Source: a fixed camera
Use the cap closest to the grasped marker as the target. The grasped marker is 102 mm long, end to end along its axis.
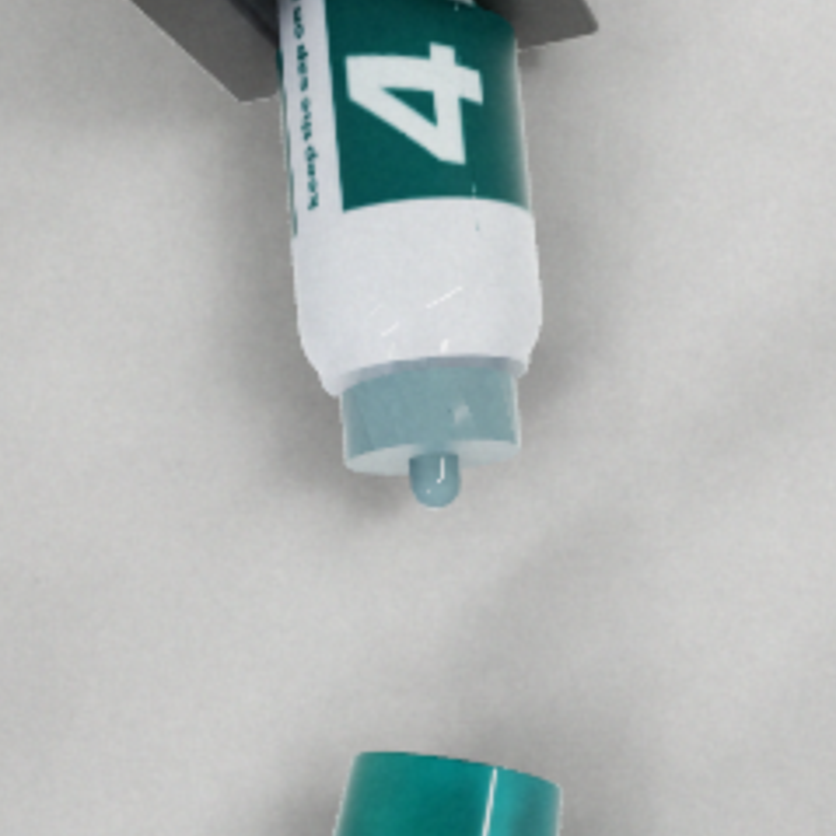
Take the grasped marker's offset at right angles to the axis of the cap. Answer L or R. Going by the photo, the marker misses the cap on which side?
L

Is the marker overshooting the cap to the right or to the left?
left
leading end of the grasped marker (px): (438, 509)
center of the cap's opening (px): (457, 771)
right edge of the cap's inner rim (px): (553, 787)
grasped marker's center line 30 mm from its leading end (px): (400, 100)
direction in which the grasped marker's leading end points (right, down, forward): [0.09, 0.99, -0.10]
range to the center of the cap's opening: 15.3 cm
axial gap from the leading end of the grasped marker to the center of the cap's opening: 18 mm
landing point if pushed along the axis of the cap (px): (397, 763)
